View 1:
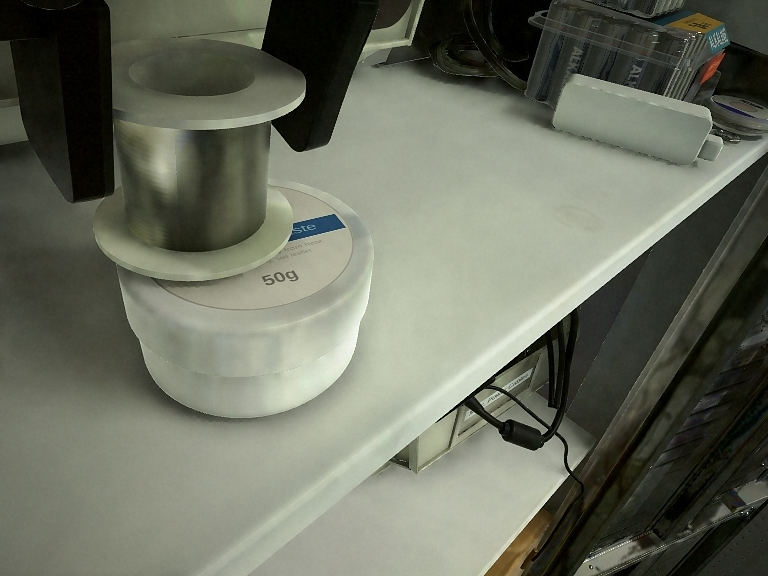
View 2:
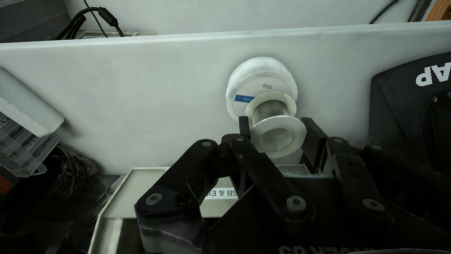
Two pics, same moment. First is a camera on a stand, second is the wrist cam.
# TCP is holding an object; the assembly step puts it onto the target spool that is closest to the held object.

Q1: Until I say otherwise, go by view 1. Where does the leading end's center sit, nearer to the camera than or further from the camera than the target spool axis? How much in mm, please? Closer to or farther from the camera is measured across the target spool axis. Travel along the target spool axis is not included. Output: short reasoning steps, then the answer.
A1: View 1: leading end at [198, 219], target spool at [252, 238]
View 2: leading end at [269, 113], target spool at [261, 102]
Let g be the gap along the axis, d the offset away from view 1's camera, and s the offset to the right in view 1
s ≈ -11.6 mm
In view 1 it looks 3.9 mm out along the axis: 0.83 g + 0.56 d + 0.03 s = 3.9
In view 2 it looks 4.9 mm across the axis (right is positive): -0.72 d - 0.7 s = 4.9
Solving: g = 2.1 mm, d = 4.5 mm
Final answer: 4.5 mm further
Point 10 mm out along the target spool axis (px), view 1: [252, 199]
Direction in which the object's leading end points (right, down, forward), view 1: [-0.15, 0.78, 0.61]
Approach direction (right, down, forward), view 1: [-0.14, 0.78, 0.62]
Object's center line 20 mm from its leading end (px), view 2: [273, 128]
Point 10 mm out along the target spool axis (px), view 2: [263, 109]
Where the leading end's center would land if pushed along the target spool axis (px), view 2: [269, 111]
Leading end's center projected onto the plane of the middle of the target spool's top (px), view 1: [198, 227]

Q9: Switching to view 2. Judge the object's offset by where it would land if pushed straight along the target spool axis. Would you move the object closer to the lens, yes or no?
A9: Yes

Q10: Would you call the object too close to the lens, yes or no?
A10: No
